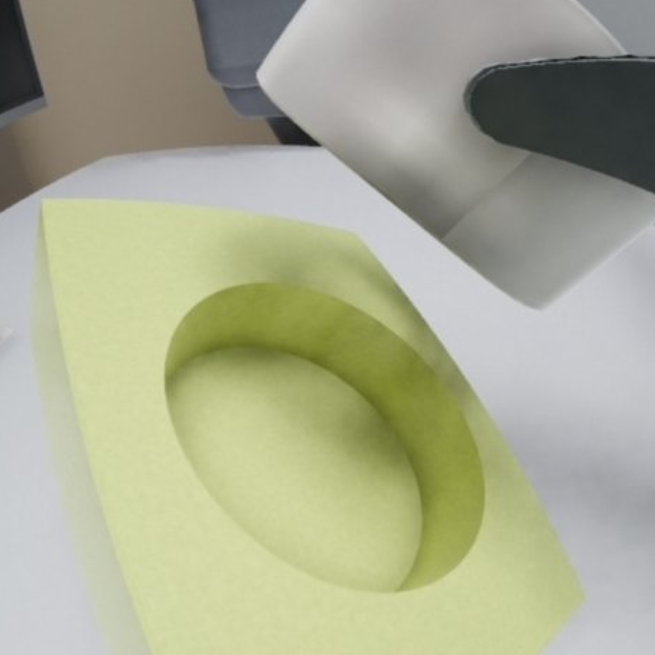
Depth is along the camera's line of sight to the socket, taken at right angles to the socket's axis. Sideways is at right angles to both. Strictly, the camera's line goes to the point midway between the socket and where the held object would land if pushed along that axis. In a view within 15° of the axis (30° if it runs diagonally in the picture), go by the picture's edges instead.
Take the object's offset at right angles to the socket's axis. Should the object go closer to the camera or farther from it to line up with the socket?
Closer
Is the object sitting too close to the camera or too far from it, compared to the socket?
Too far
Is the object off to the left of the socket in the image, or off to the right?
It's off to the left.
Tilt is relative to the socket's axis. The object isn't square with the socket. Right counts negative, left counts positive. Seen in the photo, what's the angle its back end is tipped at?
-6°
